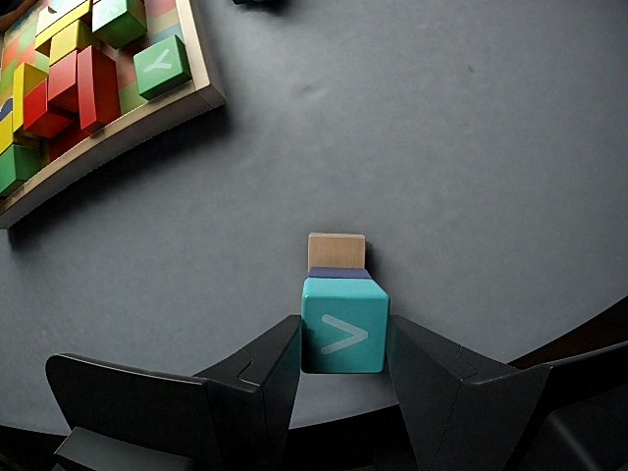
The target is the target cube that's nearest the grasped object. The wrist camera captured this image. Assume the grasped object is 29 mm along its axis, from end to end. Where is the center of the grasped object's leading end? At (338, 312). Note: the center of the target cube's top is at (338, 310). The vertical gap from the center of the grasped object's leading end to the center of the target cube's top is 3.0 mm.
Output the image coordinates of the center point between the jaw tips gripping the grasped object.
(339, 329)
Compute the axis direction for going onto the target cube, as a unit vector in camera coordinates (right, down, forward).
[0.05, -0.05, 1.00]
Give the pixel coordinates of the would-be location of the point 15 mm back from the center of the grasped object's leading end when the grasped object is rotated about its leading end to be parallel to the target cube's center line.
(339, 323)
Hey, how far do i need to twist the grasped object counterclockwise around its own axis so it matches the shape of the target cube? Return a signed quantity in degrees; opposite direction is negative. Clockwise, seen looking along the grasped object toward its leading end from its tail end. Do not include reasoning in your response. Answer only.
0
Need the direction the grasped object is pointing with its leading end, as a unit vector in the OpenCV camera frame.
[0.00, -0.05, 1.00]
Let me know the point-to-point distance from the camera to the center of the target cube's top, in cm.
13.8 cm
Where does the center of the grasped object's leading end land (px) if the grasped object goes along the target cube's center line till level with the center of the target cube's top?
(338, 310)
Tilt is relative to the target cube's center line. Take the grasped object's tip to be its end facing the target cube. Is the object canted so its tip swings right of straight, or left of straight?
Left
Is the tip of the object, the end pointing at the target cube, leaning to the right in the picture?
No
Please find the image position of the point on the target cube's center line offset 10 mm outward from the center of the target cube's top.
(338, 317)
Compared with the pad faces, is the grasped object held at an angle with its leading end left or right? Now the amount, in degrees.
1° left
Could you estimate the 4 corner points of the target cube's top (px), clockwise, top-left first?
(305, 276), (374, 278), (369, 343), (303, 340)
